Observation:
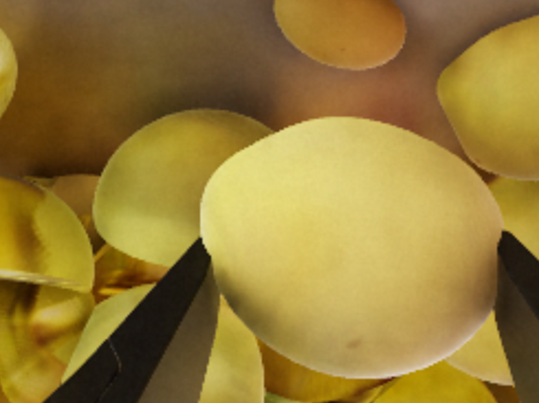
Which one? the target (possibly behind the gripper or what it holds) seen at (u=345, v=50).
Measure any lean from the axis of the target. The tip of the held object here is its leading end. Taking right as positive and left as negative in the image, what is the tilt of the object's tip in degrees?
3°
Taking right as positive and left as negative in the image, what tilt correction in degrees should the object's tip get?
-3°
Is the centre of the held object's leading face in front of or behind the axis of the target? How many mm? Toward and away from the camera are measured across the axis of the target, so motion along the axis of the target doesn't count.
Behind, 4.0 mm
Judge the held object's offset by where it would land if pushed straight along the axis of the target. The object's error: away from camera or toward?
Away from the camera.
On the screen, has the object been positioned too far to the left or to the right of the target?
It has been positioned too far to the left.
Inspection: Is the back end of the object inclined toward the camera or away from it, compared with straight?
The back end is inclined 15° toward the camera.
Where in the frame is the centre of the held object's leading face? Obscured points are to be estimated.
(354, 233)
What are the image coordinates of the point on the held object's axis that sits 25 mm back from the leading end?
(361, 328)
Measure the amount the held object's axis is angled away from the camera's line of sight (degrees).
45 degrees
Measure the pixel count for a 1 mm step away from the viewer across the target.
2.6
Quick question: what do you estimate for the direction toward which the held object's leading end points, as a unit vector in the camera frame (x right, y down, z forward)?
[-0.03, -0.51, 0.86]
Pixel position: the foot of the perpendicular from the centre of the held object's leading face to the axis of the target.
(374, 221)
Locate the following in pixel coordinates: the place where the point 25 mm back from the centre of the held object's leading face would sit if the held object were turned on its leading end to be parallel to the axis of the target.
(371, 345)
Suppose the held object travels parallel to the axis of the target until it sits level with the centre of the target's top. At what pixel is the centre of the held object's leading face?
(329, 63)
